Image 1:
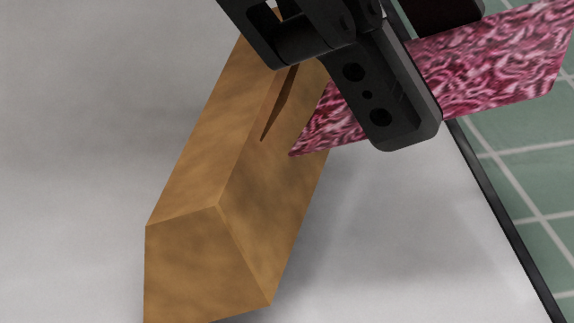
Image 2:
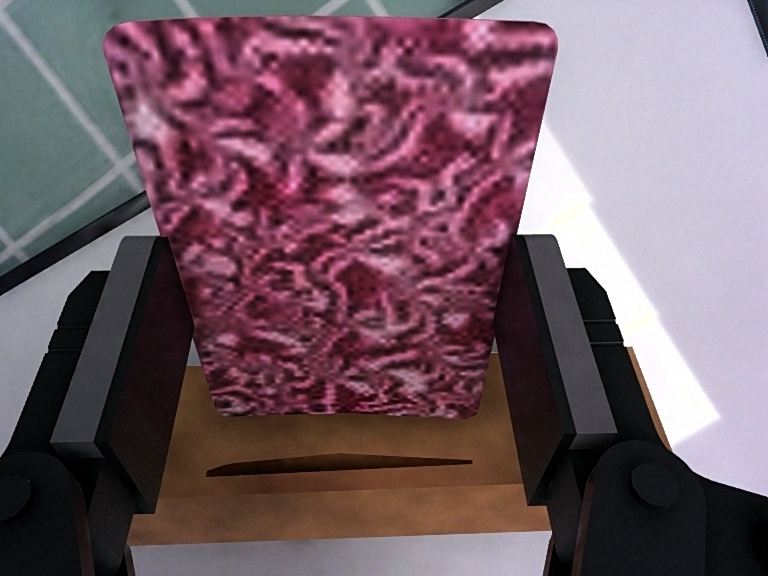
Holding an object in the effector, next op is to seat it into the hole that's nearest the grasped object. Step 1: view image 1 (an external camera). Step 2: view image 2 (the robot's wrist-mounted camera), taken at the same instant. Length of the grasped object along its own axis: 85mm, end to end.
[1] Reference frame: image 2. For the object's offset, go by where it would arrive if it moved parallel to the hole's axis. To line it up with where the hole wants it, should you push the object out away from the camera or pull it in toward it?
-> Pull in
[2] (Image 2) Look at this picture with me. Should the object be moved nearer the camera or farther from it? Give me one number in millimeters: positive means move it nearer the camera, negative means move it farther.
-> +6.3 mm
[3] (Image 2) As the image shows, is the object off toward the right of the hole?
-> Yes
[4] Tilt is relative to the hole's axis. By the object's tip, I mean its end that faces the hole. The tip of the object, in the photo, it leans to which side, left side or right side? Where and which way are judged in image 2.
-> left
